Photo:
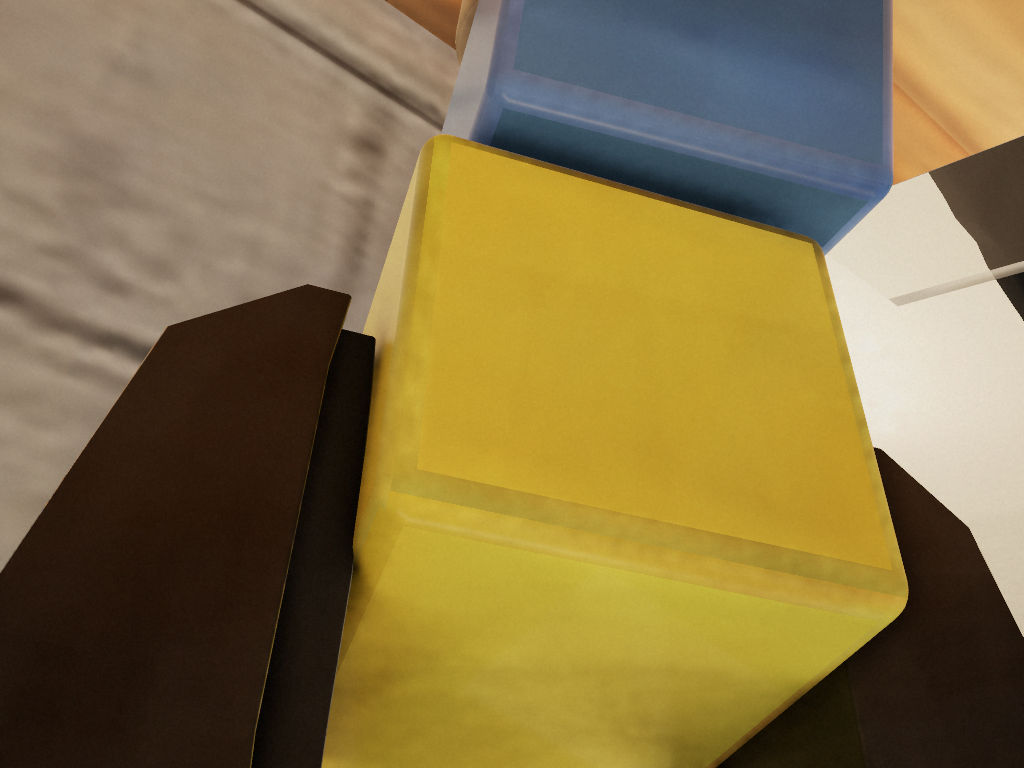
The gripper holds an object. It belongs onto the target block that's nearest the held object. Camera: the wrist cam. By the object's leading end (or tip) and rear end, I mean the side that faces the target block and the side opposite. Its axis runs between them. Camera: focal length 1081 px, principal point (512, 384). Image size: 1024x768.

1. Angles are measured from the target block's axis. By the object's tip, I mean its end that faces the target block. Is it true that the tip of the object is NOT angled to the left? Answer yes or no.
no

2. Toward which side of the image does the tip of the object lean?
Left

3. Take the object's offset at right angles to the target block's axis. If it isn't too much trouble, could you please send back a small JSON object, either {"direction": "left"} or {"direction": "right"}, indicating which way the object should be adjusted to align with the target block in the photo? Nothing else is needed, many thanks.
{"direction": "right"}

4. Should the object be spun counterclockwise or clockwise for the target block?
Counterclockwise

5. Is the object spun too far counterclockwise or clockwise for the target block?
Clockwise

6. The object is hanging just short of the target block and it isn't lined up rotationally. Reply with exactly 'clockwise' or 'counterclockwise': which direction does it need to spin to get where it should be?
counterclockwise

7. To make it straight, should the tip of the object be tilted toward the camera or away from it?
The tip should be tilted 18° toward the camera.
